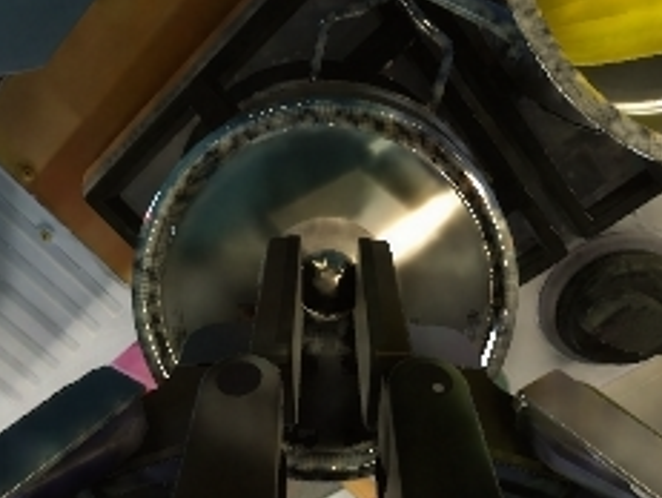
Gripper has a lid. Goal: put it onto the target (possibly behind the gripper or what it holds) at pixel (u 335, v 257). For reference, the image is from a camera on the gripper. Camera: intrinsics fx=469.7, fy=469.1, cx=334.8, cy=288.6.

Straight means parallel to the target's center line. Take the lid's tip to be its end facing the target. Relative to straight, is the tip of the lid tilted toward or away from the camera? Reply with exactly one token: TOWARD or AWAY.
AWAY

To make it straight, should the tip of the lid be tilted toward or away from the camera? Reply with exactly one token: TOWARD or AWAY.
TOWARD
